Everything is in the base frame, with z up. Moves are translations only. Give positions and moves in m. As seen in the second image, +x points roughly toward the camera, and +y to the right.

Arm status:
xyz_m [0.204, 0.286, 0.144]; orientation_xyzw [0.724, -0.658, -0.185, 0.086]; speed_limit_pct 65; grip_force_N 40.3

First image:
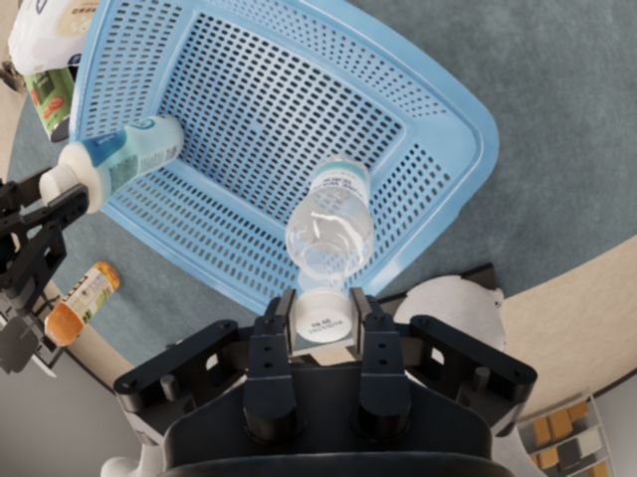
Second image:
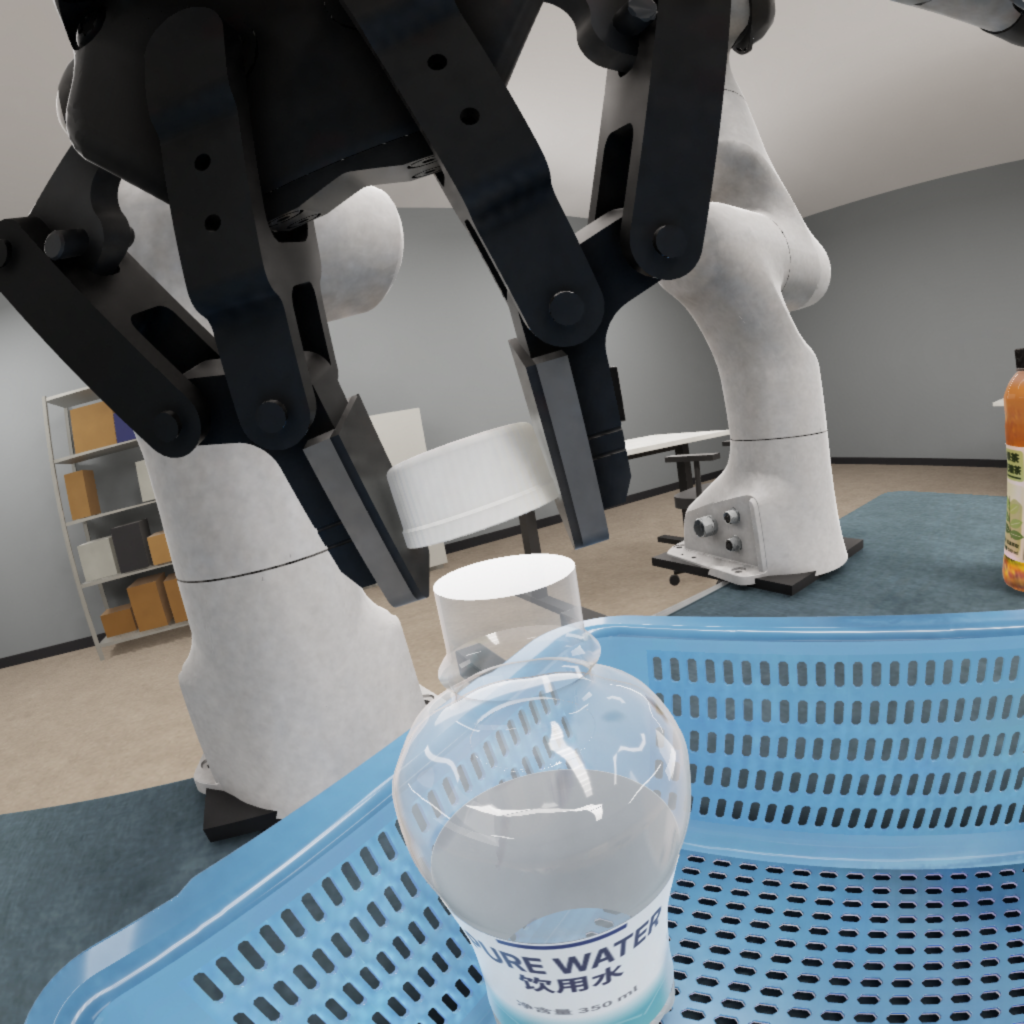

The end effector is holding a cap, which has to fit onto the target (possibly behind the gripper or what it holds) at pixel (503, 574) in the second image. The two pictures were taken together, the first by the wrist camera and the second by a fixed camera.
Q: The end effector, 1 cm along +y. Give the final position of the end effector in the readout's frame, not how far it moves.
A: [0.204, 0.296, 0.144]
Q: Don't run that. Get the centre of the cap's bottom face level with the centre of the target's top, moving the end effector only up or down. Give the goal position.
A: [0.204, 0.286, 0.136]
